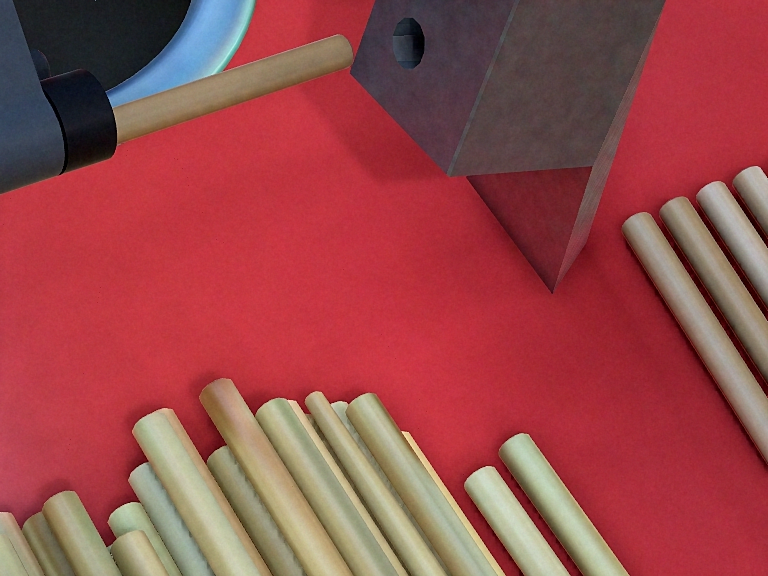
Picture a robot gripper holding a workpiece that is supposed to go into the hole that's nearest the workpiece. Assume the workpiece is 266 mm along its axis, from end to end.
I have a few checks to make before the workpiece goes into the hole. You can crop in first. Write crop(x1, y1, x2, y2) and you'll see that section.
crop(230, 0, 510, 280)
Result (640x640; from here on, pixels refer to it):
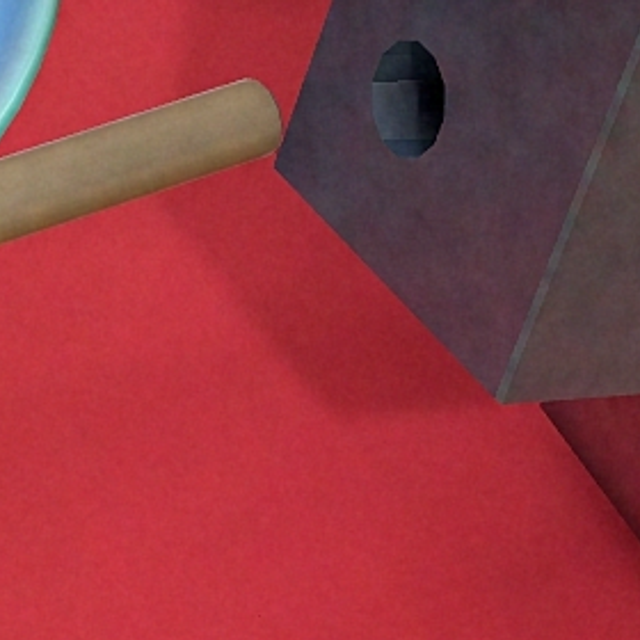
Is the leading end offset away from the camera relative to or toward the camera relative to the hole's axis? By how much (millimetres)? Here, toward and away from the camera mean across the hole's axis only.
8.9 mm away
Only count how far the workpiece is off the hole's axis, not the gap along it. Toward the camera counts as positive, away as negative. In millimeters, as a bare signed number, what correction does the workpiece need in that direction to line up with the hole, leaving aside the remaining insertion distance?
8.9
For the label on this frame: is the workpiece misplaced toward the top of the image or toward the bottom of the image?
Bottom
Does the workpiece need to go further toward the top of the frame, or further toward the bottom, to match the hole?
Further toward the top
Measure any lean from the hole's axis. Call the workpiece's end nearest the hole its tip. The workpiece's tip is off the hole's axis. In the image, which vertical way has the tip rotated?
Up
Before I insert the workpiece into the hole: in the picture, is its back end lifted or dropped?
Dropped
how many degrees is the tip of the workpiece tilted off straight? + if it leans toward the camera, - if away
+4°
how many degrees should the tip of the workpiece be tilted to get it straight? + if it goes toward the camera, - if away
-4°
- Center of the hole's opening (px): x=408, y=99
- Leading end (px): x=262, y=115
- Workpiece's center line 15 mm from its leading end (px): x=115, y=163
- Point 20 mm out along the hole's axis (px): x=216, y=104
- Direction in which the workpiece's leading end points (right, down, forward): [0.81, -0.32, 0.50]
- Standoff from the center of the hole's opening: 8.7 mm
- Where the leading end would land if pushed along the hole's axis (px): x=344, y=112
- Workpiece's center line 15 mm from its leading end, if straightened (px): x=117, y=119
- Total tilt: 15°
